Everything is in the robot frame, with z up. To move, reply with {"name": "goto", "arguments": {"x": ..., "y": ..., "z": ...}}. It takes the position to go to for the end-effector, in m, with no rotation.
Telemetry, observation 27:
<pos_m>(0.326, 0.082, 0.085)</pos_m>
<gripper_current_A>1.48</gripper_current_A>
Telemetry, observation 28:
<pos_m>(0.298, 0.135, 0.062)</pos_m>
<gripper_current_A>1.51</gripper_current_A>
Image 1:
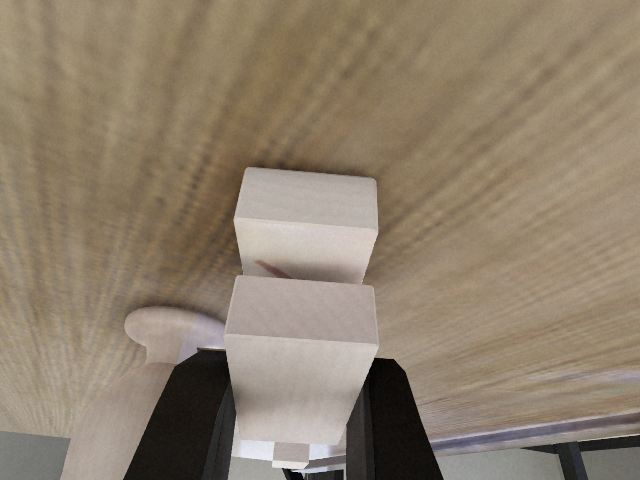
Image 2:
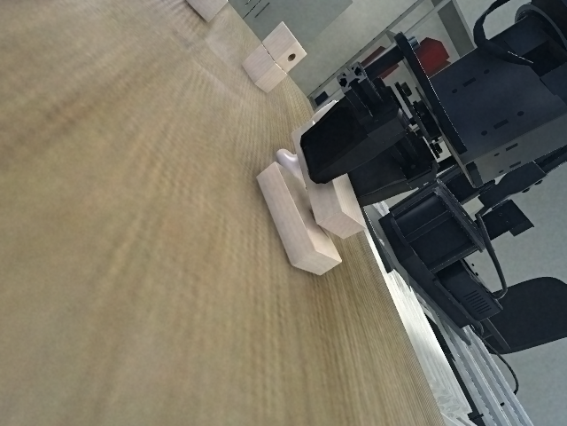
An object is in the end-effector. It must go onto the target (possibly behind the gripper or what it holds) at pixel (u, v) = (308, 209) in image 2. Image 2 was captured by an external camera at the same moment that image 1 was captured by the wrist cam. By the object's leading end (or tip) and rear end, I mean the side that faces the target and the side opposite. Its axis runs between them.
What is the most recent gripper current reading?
1.51 A

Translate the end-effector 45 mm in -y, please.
{"name": "goto", "arguments": {"x": 0.298, "y": 0.090, "z": 0.062}}
